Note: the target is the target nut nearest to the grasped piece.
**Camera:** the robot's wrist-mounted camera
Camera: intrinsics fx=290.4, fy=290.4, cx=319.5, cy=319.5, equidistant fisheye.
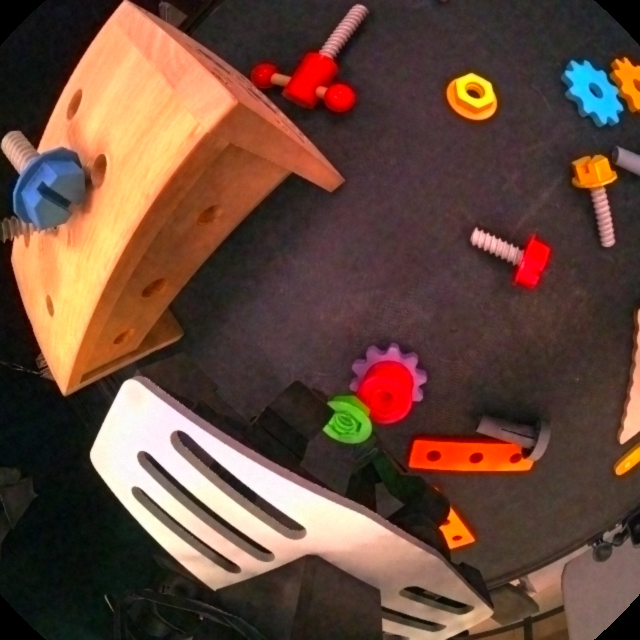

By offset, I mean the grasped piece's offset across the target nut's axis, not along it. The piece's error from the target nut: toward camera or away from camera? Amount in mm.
Away from camera, 12.1 mm.
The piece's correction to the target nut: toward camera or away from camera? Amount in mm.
Toward camera, 12.1 mm.
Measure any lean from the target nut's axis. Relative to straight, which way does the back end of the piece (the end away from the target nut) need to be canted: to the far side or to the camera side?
Camera side
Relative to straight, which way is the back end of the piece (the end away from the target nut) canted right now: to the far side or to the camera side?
Far side
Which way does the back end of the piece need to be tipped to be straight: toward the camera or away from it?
The back end needs to be tipped toward the camera.
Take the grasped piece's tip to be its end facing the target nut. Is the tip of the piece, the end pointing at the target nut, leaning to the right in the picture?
Yes
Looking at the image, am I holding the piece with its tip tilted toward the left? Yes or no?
No
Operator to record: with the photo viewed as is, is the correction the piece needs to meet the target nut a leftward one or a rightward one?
Rightward
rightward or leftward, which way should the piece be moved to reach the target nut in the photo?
rightward
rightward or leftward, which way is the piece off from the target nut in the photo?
leftward
